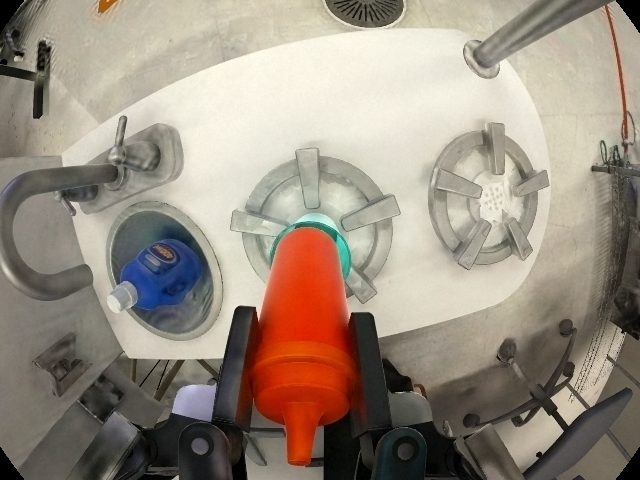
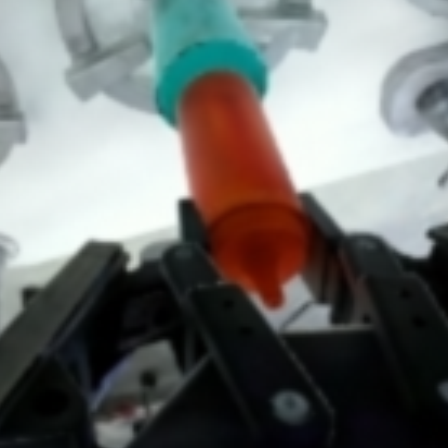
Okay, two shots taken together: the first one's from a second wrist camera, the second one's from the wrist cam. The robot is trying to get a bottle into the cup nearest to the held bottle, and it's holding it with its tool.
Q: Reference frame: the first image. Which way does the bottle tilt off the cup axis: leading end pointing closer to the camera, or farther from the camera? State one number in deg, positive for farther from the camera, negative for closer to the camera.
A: -11

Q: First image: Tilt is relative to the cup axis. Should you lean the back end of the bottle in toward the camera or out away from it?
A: toward

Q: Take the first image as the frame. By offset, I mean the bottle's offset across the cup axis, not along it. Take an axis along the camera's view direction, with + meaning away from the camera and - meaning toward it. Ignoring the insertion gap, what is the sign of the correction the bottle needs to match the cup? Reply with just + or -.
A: +

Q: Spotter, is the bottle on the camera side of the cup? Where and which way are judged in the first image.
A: Yes

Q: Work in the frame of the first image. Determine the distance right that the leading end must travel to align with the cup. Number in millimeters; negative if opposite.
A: 2.5

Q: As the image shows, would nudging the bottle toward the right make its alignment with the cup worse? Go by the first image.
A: No
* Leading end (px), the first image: x=307, y=255
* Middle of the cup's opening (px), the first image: x=310, y=262
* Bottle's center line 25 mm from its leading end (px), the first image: x=306, y=280
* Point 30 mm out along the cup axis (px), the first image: x=306, y=282
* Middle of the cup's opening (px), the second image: x=212, y=92
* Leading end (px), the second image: x=216, y=108
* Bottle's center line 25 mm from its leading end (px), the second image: x=225, y=137
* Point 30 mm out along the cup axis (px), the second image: x=225, y=140
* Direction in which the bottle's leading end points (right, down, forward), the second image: [-0.05, -0.66, 0.75]
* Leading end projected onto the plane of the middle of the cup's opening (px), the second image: x=215, y=102
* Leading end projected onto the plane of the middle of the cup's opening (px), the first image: x=307, y=253
